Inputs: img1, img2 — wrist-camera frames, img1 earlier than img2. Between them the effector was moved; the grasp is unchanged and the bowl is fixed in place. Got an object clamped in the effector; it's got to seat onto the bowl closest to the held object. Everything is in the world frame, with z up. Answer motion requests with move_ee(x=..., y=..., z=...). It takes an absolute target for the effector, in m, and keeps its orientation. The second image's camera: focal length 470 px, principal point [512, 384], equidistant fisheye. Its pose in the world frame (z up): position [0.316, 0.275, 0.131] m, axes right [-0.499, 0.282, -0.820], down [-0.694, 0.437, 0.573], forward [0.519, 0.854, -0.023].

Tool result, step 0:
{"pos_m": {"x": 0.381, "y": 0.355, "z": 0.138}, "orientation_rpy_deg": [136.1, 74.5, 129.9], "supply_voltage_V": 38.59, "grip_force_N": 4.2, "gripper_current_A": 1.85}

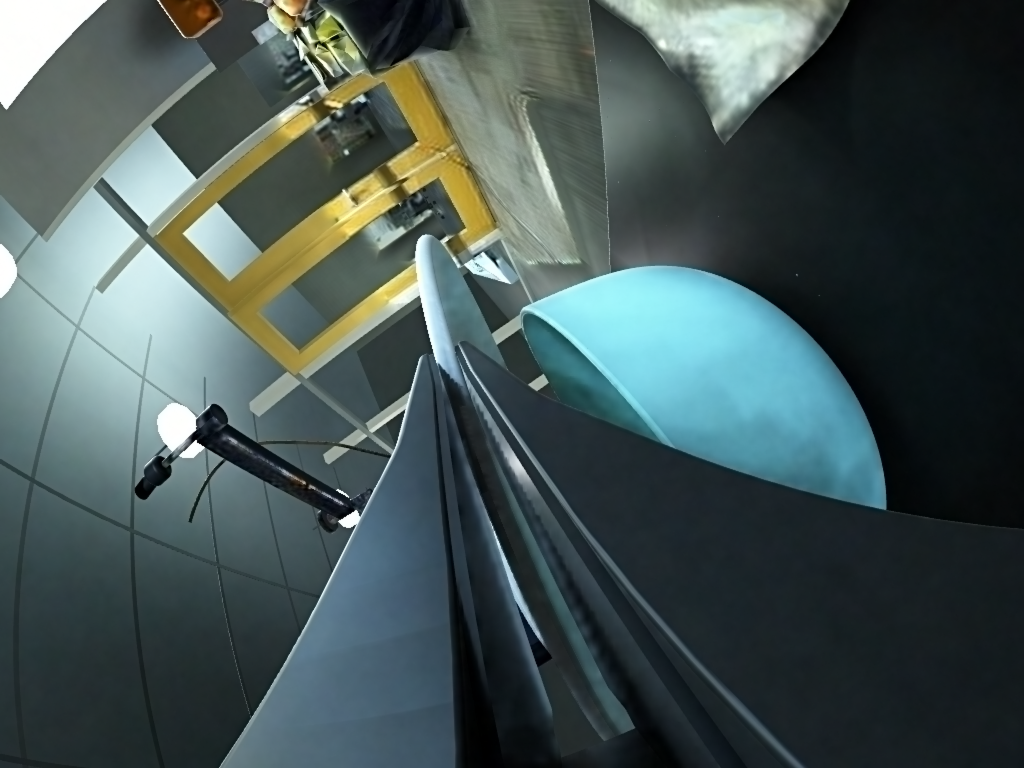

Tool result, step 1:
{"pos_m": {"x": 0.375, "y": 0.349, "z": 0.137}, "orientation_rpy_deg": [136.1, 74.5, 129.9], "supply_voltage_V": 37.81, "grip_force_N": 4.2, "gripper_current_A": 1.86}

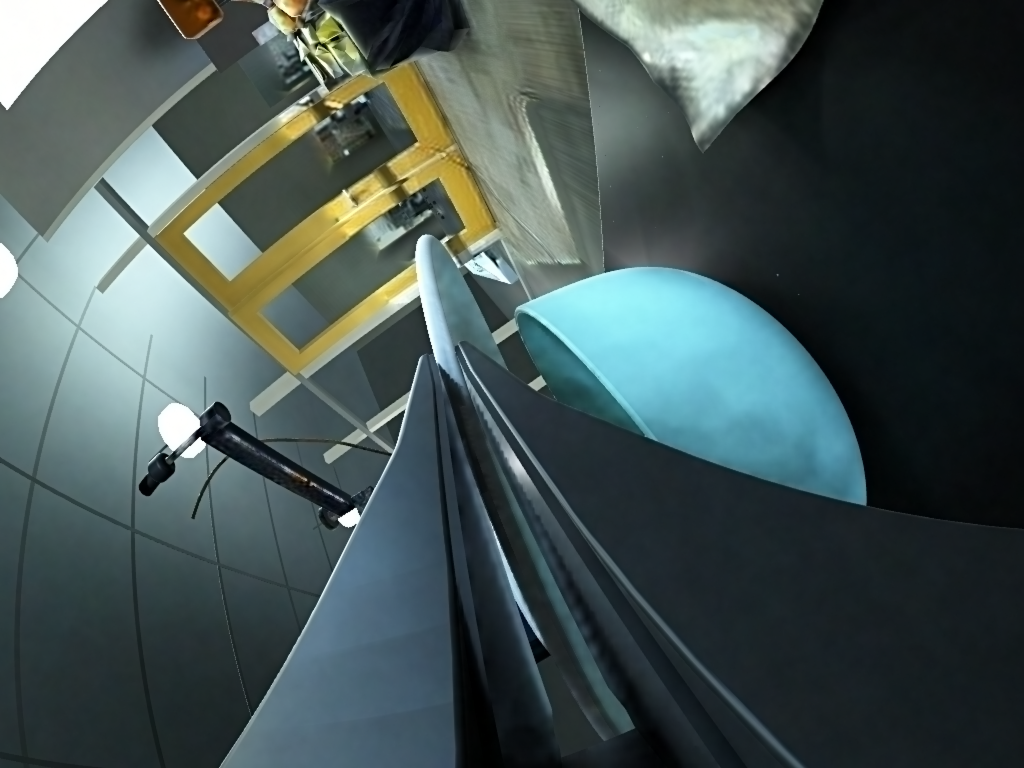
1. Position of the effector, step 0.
{"x": 0.381, "y": 0.355, "z": 0.138}
